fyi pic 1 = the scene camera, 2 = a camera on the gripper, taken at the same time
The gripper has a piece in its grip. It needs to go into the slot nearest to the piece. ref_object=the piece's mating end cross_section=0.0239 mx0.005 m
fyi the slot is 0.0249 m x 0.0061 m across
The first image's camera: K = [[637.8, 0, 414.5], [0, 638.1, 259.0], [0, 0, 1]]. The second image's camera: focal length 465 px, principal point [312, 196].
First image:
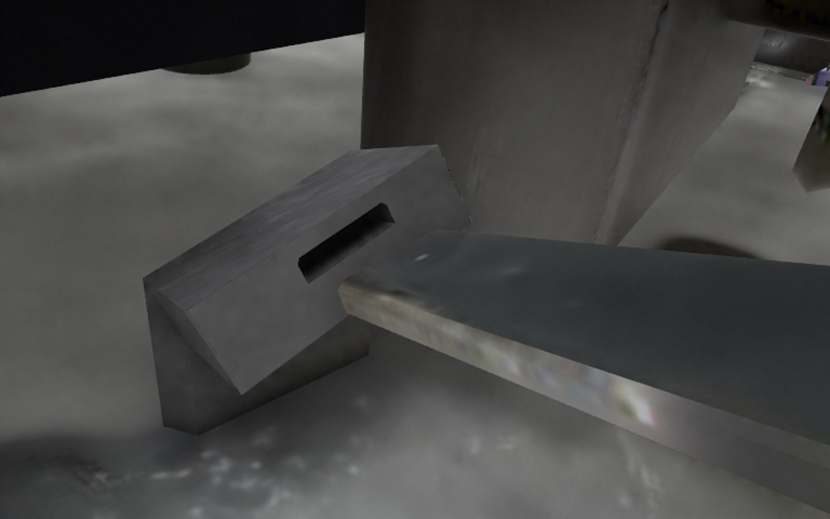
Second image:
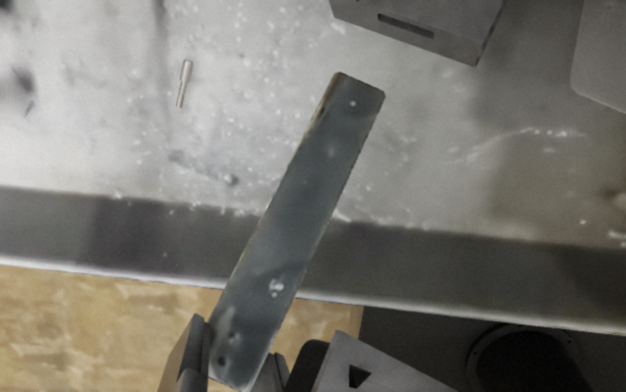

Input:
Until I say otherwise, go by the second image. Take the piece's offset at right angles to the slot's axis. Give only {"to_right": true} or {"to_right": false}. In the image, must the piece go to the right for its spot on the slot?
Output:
{"to_right": true}

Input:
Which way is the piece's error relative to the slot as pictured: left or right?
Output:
Left

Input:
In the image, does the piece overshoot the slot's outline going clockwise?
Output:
Yes.

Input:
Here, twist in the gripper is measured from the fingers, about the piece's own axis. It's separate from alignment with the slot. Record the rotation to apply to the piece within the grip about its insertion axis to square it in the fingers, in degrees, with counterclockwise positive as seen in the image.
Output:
-24°

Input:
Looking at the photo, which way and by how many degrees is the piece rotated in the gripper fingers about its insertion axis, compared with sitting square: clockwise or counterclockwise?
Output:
counterclockwise, 24°
